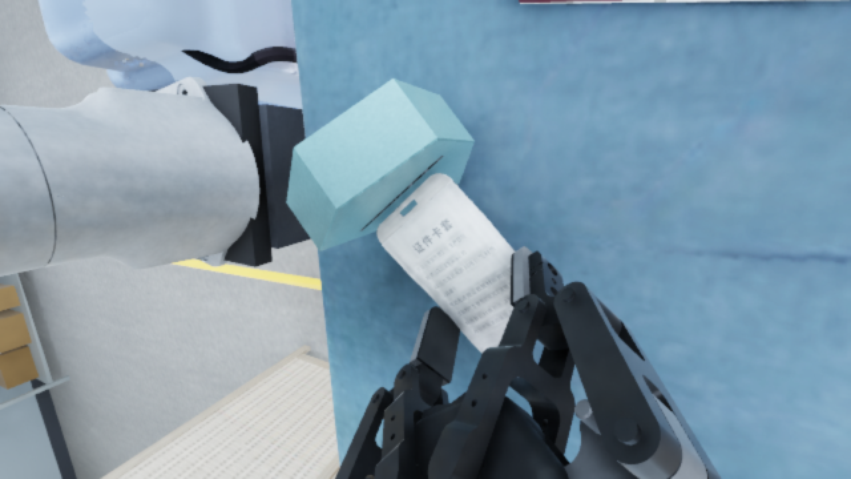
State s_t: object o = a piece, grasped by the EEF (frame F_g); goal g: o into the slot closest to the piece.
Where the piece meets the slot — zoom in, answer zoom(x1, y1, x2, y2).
zoom(320, 40, 650, 370)
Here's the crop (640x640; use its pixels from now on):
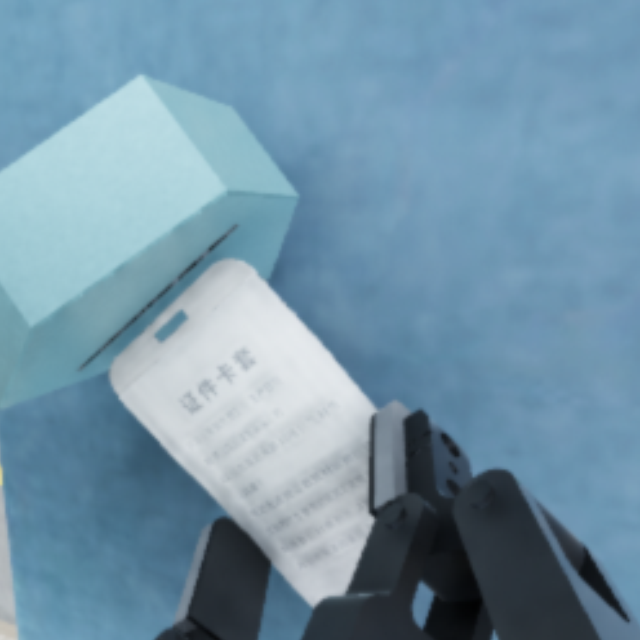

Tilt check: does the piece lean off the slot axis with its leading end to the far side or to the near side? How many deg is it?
Near side, 8°

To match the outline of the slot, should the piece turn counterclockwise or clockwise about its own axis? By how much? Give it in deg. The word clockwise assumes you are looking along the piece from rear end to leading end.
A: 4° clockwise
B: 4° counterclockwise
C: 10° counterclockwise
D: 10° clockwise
A

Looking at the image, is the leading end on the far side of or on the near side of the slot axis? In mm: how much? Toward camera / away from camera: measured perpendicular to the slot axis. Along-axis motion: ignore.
Hard to tell from this view: probably between 7.0 mm to the near side and 6.0 mm to the far side. A closer look or another angle would help.

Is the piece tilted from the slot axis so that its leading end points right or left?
Left

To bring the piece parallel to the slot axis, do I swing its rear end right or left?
Left

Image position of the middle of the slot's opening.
(151, 303)

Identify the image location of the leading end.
(159, 314)

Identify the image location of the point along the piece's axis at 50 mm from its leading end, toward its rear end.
(284, 451)

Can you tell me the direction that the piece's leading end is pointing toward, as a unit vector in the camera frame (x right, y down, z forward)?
[-0.67, -0.74, -0.06]

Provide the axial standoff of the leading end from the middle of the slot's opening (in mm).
3.8 mm

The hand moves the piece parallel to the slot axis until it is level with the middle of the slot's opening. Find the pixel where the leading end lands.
(151, 303)

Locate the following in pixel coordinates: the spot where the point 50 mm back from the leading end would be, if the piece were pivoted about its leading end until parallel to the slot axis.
(270, 468)
